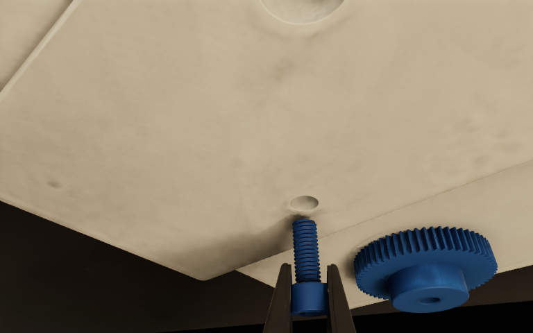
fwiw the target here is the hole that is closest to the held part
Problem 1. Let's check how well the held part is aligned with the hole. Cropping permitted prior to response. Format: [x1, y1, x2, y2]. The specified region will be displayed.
[250, 170, 410, 330]
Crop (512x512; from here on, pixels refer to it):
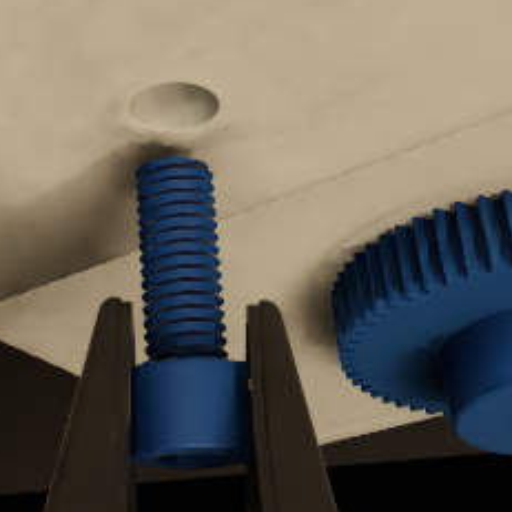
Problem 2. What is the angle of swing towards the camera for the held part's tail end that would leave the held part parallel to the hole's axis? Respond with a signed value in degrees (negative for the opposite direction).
+9.5
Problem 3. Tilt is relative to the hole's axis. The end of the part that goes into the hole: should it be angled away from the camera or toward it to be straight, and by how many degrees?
Away from the camera, 9.5°
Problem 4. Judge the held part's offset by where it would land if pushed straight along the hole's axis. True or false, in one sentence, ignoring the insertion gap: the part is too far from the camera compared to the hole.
True, it is too far from the camera.
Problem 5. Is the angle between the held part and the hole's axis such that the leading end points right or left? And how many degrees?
0.8° left
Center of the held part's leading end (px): (174, 171)
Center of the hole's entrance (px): (174, 108)
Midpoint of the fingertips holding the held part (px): (196, 331)
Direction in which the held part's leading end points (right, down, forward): [-0.02, -0.88, 0.48]
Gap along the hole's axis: 3 mm
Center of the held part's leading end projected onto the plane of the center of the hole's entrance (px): (172, 145)
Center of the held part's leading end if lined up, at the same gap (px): (175, 135)
